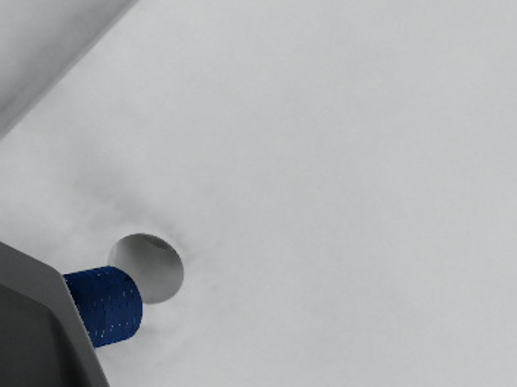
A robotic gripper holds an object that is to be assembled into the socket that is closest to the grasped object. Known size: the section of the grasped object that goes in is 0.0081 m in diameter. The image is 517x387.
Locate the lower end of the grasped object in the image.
[112, 303]
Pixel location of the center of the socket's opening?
[144, 269]
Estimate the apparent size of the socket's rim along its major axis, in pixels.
78
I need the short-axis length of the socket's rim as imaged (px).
66
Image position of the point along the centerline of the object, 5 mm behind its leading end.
[84, 310]
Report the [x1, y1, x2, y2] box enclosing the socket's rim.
[107, 235, 182, 303]
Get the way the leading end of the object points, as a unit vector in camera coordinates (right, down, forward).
[0.66, 0.02, 0.75]
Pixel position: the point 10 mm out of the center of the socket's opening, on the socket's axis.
[125, 313]
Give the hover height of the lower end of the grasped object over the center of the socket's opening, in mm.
11
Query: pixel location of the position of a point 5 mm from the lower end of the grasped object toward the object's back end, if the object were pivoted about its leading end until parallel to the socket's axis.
[101, 327]
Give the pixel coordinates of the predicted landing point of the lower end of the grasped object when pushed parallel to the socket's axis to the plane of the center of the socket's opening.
[134, 255]
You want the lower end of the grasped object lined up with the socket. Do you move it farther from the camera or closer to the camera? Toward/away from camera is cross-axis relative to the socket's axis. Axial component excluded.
Farther
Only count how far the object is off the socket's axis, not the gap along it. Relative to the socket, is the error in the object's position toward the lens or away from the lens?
Toward the lens
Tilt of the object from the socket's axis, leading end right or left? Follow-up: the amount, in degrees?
29 degrees right
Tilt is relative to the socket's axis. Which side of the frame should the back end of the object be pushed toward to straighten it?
Right
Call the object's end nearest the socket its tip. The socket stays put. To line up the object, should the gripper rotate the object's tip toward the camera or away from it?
Rotate the tip 7° toward the camera.
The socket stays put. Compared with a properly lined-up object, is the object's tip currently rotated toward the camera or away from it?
The tip is rotated 7° away from the camera.
